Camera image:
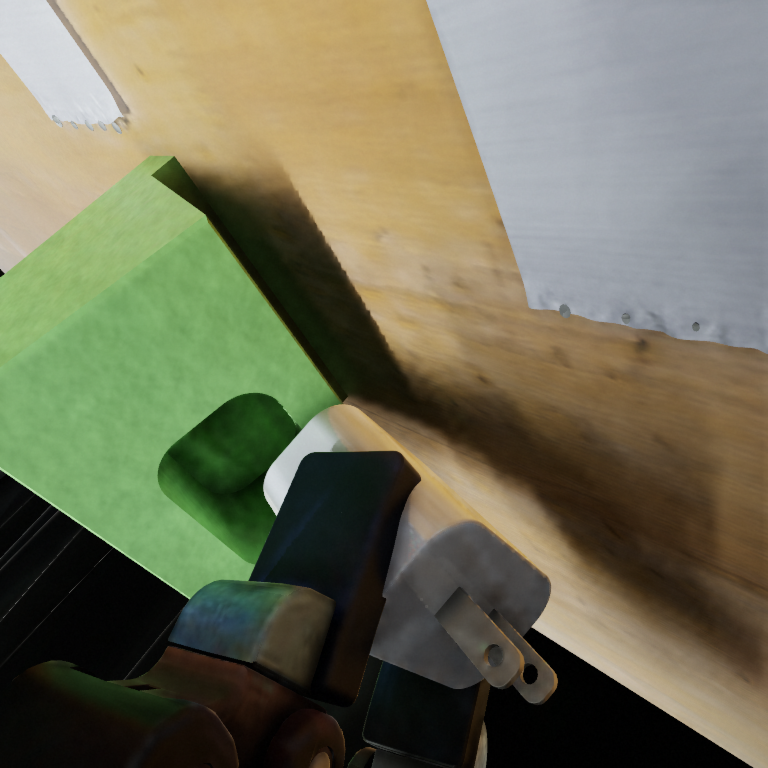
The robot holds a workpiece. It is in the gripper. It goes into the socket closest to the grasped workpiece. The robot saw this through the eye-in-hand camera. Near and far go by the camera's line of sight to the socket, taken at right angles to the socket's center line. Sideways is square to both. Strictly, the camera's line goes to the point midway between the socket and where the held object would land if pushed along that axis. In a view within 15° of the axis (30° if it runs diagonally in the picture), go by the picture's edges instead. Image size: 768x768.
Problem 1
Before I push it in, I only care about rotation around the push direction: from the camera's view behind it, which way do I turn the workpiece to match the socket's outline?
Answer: Clockwise

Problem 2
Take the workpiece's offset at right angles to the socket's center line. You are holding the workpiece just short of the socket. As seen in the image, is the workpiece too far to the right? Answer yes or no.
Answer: Yes

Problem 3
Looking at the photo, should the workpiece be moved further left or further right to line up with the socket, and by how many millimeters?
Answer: Further left, 15.6 mm

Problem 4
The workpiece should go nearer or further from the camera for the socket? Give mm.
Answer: Nearer, 13.1 mm.

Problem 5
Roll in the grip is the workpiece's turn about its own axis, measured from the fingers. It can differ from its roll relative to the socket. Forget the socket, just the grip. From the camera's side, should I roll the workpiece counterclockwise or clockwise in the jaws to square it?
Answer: clockwise

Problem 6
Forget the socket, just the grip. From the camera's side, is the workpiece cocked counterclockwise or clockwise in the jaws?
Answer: counterclockwise

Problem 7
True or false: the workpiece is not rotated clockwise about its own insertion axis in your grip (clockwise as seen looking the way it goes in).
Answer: True
